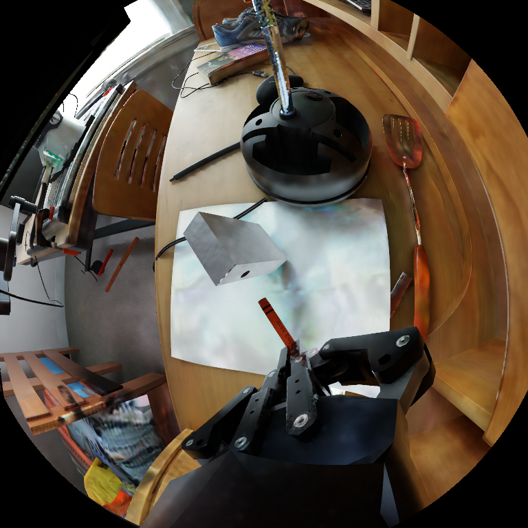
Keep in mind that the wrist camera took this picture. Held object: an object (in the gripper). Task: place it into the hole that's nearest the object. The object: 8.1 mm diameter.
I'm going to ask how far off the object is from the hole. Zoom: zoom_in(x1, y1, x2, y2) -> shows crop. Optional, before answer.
zoom_in(200, 240, 300, 340)
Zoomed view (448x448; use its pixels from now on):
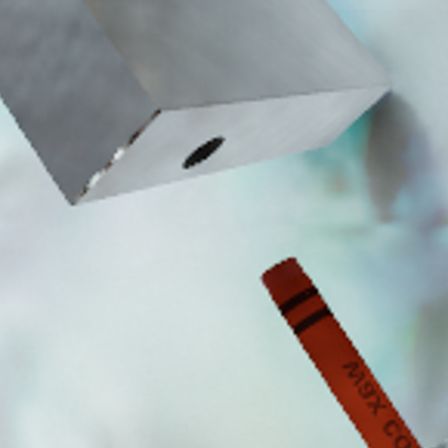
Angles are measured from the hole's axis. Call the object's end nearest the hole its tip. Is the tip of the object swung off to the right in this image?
Yes.
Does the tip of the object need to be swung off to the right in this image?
No.
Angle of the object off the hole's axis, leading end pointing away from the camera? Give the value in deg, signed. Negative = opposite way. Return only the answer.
+3
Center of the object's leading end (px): (276, 266)
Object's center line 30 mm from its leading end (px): (365, 403)
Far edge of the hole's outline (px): (207, 158)
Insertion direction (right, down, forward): [-0.59, -0.76, 0.25]
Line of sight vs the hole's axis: 75°
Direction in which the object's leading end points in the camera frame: [-0.53, -0.79, 0.31]
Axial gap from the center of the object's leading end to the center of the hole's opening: 25 mm
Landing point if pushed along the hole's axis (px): (198, 161)
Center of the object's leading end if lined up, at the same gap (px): (283, 259)
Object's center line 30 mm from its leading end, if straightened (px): (375, 396)
